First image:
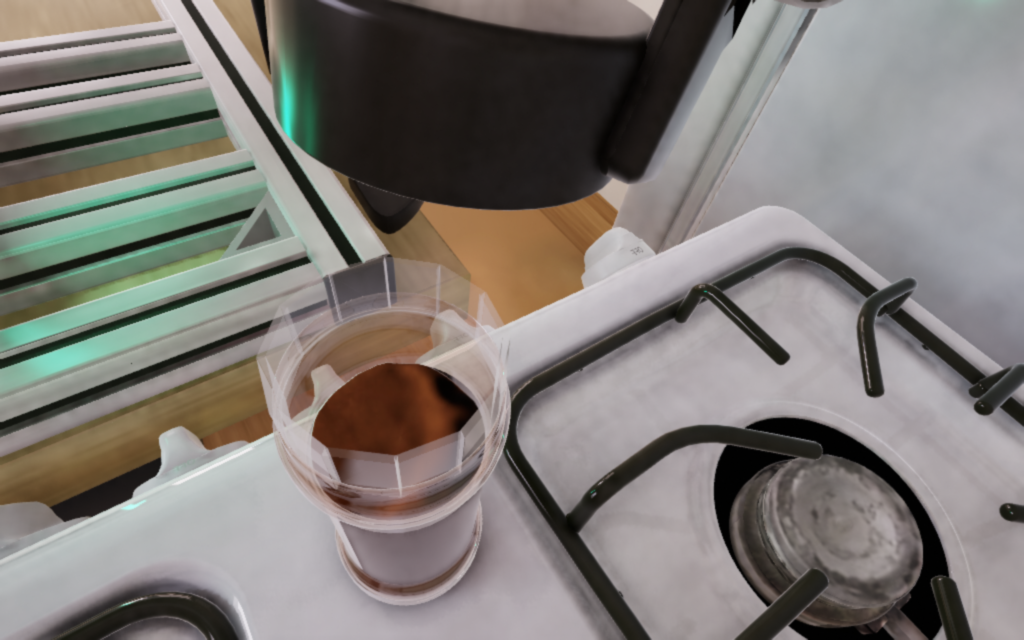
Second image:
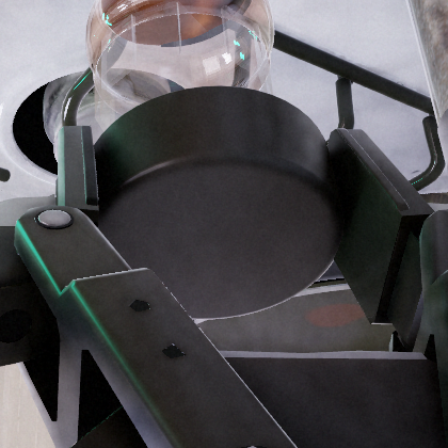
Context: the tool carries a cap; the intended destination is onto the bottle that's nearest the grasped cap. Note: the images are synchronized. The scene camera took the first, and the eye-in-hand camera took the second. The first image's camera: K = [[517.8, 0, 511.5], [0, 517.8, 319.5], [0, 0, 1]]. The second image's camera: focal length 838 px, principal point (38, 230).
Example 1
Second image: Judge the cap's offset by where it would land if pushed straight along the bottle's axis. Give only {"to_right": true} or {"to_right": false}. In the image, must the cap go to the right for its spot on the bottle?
{"to_right": false}
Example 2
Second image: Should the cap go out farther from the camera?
Yes
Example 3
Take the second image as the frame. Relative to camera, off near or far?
Near
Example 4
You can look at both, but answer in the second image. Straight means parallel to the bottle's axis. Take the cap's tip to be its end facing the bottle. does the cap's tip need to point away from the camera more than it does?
no
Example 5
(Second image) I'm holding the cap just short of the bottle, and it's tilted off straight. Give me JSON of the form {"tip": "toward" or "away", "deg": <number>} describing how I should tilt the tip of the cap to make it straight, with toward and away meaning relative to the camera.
{"tip": "toward", "deg": 11}
